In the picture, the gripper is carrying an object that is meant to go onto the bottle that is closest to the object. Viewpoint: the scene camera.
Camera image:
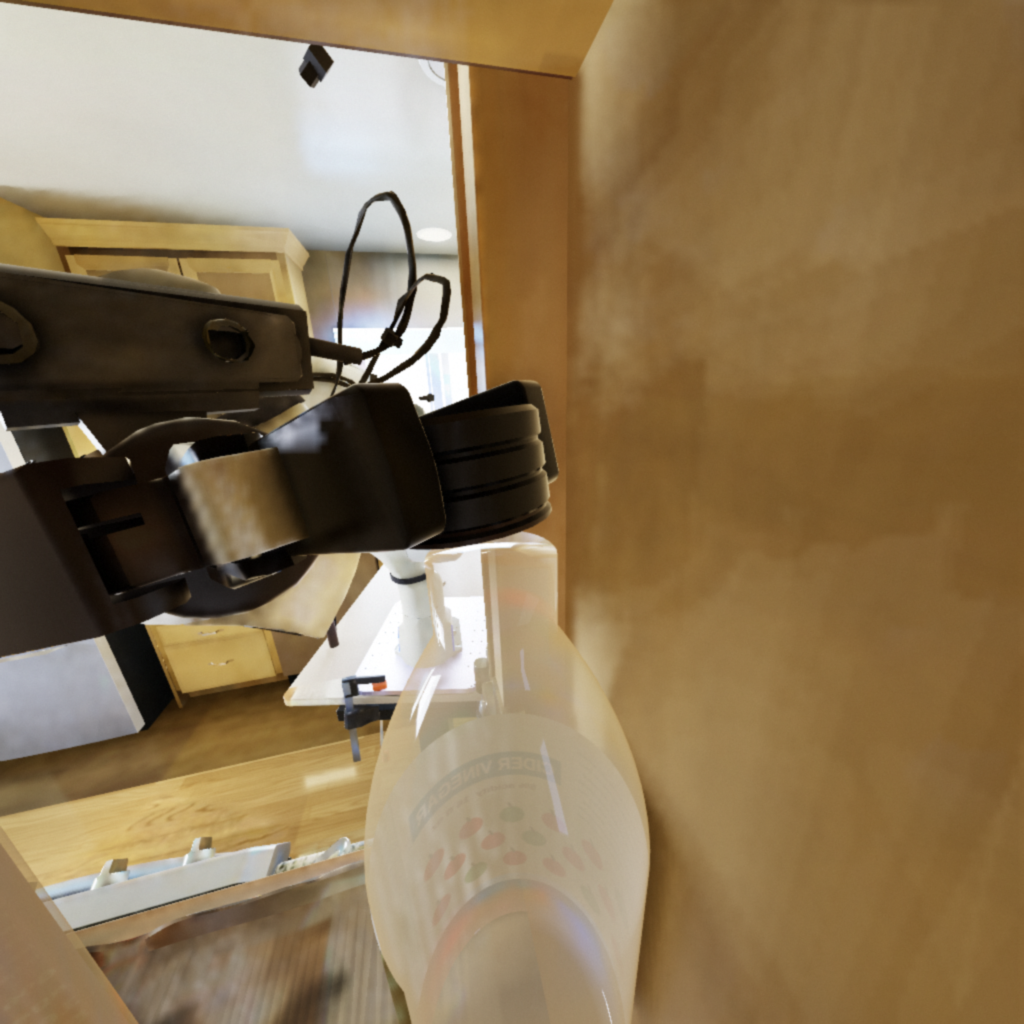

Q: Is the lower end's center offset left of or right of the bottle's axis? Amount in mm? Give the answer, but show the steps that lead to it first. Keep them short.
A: Lower end at [471, 521], bottle at [491, 553]
Gap along the axis ≈ 6.7 mm
Pushed straight on, it lands at [474, 554]
Its miss has a component of 17.0 px left
Scale that way ≈ 5.27 px/mm
Offset = 17.0 / 5.27 = 3.2 mm
So: Left, 3.2 mm
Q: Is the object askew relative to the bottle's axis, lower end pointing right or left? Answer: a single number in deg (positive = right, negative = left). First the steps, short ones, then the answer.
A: Lower end at [471, 521]
10 mm back along its center line: [461, 467]
If it were straight, that would be at [467, 467]
The difference has a component of 6.0 px left
At about 5.67 px/mm, that's 6.0 / 5.67 = 1.1 mm
Its upper end leans asin(1.1 / 10) = 6° that way, so its lower end points right
So: +6
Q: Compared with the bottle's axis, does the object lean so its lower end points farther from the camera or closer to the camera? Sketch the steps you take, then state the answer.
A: If it were straight, the object would be seen about 70° from end-on
It's seen about 76° from end-on
Its upper end leans 76 - 70 = 6° farther from the camera, so its lower end points closer to the camera
So: Closer
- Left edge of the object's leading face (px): [390, 535]
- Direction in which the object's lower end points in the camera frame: [0.15, 0.96, 0.24]
